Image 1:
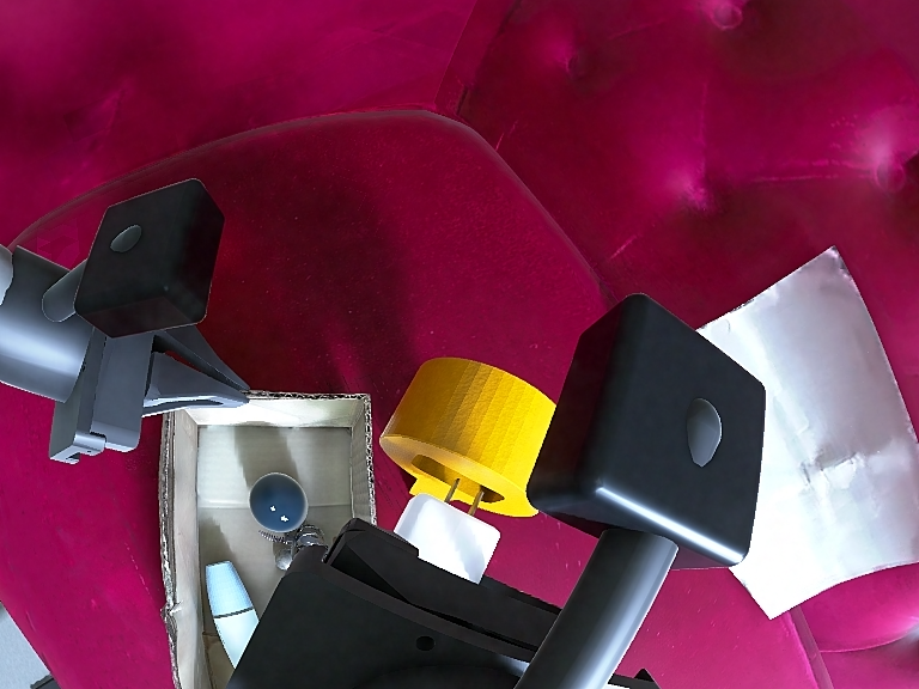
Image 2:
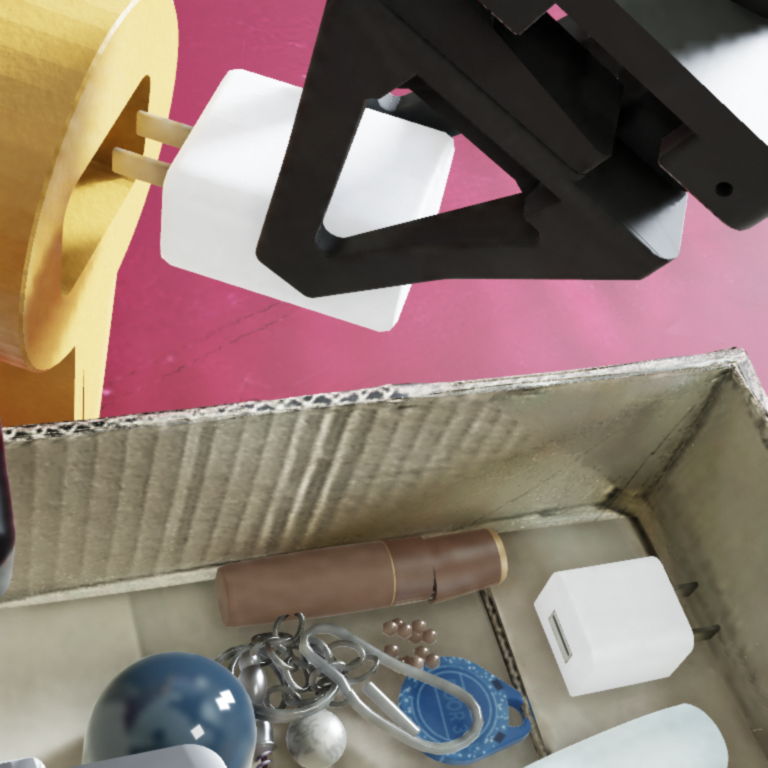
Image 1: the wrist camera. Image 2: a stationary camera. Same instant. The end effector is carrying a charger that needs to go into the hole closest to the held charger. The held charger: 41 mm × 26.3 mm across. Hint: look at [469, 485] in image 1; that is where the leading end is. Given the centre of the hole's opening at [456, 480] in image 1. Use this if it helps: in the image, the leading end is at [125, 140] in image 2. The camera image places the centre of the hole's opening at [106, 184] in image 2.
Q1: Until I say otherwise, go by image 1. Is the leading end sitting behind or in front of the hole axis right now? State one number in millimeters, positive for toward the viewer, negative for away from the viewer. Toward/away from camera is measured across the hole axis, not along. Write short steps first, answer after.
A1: Image 1: leading end at [469, 485], hole at [456, 480]
Image 2: leading end at [125, 140], hole at [106, 184]
Let g be the gap along the axis, d the offset away from image 1's camera, and s the offset to the right in image 1
s ≈ 6.5 mm
In image 1 it looks -0.4 mm out along the axis: 0.97 g + 0.23 d = -0.4
In image 2 it looks -9.9 mm across the axis (down is positive): 0.54 d - 0.84 s = -9.9
Solving: g = 1.5 mm, d = -8.2 mm
So: 8.2

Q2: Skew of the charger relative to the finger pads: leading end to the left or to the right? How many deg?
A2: right, 1°

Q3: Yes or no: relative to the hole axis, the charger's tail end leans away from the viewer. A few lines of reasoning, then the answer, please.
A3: If it were straight, the charger would be seen about 77° from end-on
It's seen about 73° from end-on
Its tail end leans 77 - 73 = 4° toward the viewer, so its leading end points away from the viewer
So: no

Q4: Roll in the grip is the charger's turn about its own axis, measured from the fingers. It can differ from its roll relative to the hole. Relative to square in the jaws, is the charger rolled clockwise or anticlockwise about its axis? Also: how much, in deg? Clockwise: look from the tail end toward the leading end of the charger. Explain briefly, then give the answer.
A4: Across its leading end, its midline runs from [455, 478] to [482, 492]
Square in the fingers, that would run from [456, 478] to [482, 492]
So it's rolled about 2° anticlockwise
So: anticlockwise, 2°

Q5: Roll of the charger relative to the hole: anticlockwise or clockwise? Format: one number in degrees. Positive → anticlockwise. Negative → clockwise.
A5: -1
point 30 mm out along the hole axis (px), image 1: [429, 536]
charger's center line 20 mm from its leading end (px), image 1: [451, 523]
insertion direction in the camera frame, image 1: [0.41, -0.77, 0.49]
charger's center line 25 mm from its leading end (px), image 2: [240, 176]
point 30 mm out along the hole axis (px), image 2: [242, 232]
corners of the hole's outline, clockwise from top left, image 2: [152, 61], [142, 169], [59, 309], [63, 203]
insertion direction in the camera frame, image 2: [-0.94, -0.33, 0.00]
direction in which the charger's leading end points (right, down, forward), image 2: [-0.95, -0.31, 0.06]
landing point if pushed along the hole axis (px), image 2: [118, 137]
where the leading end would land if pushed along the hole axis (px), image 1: [470, 482]

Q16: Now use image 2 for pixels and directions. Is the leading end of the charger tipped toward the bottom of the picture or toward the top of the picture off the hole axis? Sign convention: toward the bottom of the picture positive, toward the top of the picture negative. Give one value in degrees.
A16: 2
